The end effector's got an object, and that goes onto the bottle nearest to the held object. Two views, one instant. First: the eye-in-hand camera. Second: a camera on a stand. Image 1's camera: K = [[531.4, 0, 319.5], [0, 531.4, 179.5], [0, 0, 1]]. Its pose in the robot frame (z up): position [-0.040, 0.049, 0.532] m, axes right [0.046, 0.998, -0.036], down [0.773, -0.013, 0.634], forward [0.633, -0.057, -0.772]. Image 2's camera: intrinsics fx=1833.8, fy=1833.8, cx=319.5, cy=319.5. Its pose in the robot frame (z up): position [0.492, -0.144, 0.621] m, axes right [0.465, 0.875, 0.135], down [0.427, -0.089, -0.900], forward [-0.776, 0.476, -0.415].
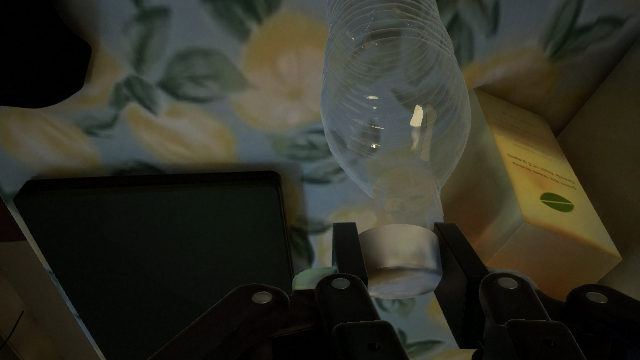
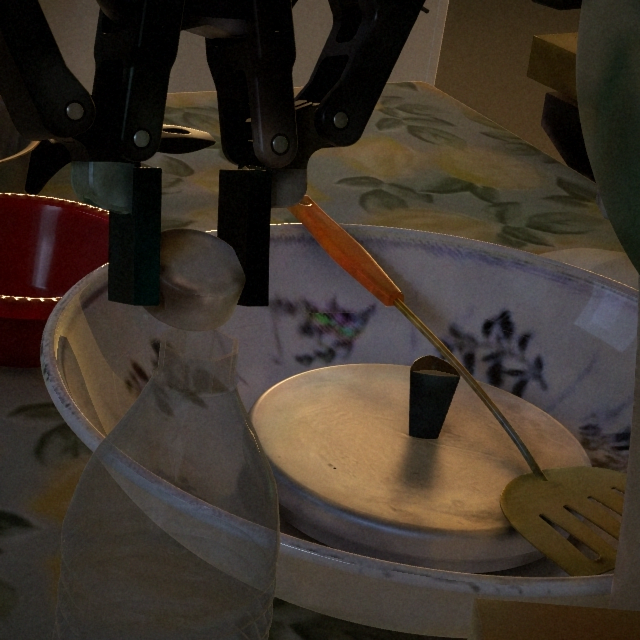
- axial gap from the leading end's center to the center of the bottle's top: 13.8 mm
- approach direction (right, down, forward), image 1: [0.04, -0.63, 0.77]
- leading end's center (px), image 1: (394, 242)

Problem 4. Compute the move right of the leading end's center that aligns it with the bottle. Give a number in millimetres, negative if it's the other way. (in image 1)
+5.9
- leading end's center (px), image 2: (183, 298)
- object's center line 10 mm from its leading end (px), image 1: (396, 272)
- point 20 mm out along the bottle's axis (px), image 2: (207, 276)
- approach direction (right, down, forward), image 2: [-0.13, 0.90, 0.41]

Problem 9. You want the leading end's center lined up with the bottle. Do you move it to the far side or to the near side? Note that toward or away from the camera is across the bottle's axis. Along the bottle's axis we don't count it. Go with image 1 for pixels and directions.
far side

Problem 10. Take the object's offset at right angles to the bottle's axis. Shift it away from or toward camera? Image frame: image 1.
Away

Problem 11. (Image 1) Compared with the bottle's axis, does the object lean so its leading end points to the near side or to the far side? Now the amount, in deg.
19° to the near side
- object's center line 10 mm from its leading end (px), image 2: (193, 271)
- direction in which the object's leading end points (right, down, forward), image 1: [-0.01, -0.85, 0.53]
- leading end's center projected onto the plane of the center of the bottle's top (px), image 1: (391, 213)
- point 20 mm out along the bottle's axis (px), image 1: (415, 259)
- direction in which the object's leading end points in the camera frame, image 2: [-0.30, 0.72, 0.63]
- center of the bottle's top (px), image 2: (199, 342)
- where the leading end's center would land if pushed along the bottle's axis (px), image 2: (178, 343)
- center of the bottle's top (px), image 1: (409, 214)
